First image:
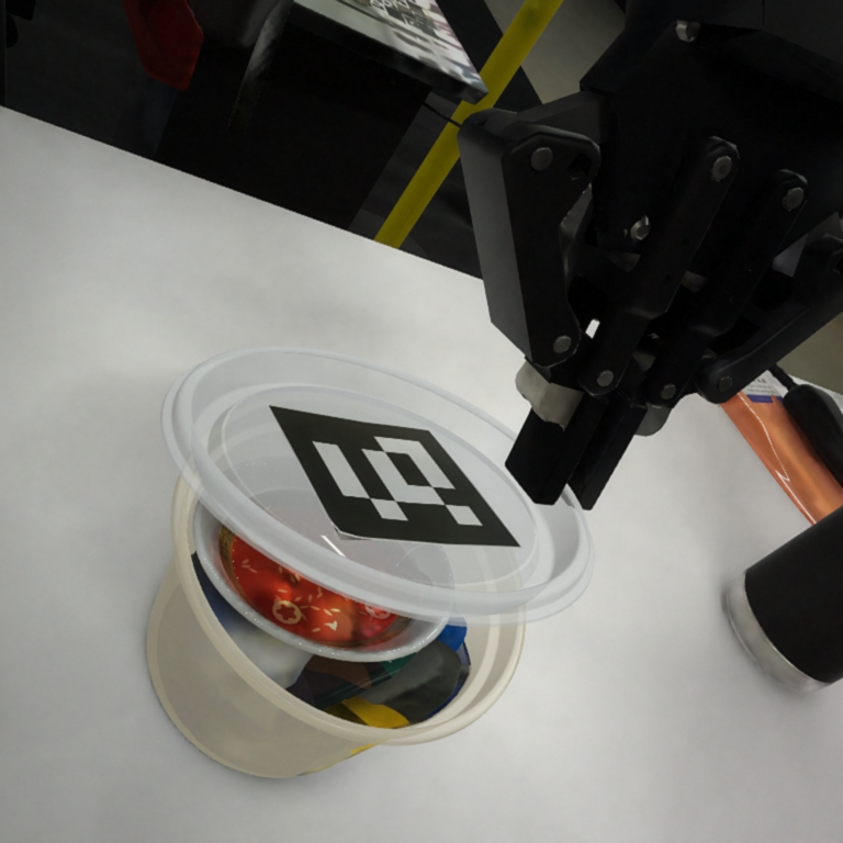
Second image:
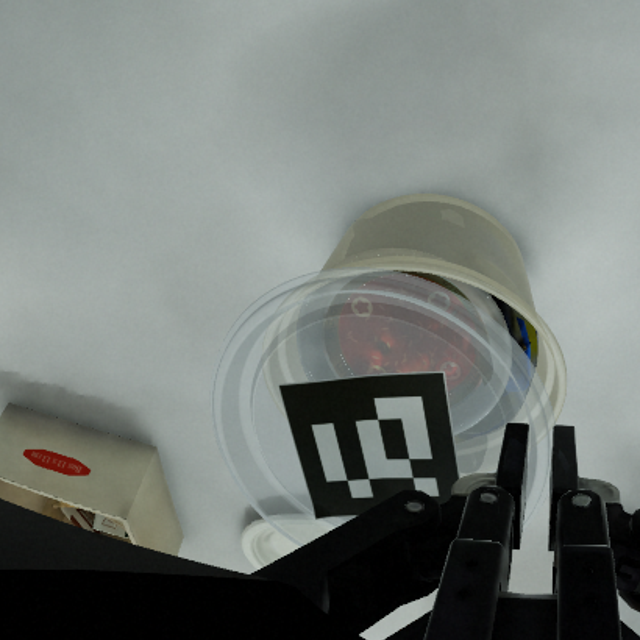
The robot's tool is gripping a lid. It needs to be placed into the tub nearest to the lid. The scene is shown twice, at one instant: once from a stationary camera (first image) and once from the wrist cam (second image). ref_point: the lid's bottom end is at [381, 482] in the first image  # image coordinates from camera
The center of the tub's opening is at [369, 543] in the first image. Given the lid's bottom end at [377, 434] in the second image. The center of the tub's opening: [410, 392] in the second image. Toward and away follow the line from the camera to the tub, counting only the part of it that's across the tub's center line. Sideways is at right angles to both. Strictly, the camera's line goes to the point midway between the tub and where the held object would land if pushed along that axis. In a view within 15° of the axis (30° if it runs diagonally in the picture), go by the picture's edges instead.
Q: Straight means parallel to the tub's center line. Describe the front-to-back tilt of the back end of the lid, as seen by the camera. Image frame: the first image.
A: Leaning away from the camera
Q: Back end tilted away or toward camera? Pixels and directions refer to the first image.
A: away
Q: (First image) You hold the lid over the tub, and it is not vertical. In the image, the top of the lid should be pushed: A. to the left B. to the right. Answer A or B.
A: B
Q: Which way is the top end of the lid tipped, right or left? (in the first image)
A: It's tipped left.
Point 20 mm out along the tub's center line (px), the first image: [402, 506]
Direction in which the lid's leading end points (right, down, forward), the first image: [-0.37, 0.84, 0.40]
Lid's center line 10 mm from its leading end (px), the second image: [370, 450]
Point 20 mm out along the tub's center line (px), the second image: [404, 433]
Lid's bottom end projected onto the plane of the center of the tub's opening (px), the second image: [387, 384]
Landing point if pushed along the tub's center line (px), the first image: [342, 528]
